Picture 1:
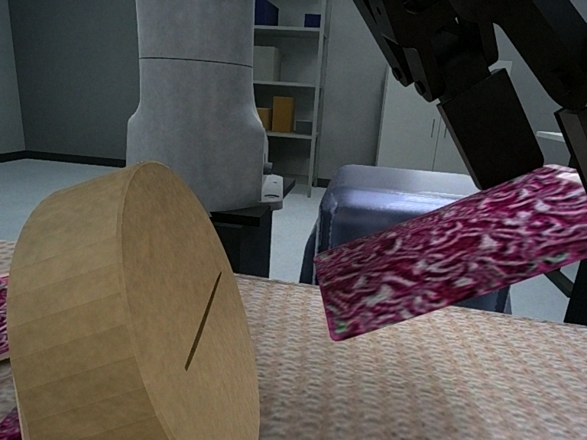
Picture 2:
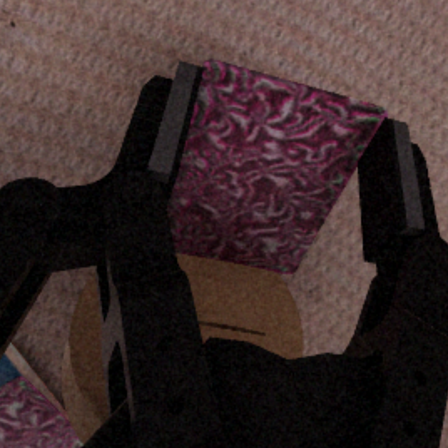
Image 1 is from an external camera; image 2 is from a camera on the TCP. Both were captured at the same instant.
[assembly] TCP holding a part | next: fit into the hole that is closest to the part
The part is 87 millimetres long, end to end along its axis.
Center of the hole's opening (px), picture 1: x=207, y=310
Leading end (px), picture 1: x=320, y=290
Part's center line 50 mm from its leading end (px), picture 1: x=486, y=228
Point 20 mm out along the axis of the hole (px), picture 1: x=272, y=289
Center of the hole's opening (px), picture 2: x=196, y=321
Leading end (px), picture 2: x=221, y=260
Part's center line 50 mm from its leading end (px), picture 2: x=262, y=171
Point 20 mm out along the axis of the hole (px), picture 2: x=209, y=292
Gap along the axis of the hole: 0.033 m
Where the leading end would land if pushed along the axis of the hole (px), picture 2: x=199, y=311
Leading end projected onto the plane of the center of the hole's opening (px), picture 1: x=213, y=324

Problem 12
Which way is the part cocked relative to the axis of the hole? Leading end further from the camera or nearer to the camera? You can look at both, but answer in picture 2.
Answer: Further

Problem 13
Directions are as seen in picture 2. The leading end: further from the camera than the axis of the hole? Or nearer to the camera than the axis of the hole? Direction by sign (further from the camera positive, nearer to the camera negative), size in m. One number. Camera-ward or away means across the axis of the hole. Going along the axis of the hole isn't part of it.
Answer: 0.005

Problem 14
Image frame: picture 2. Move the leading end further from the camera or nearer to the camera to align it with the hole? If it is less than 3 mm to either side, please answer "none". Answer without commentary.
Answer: Nearer
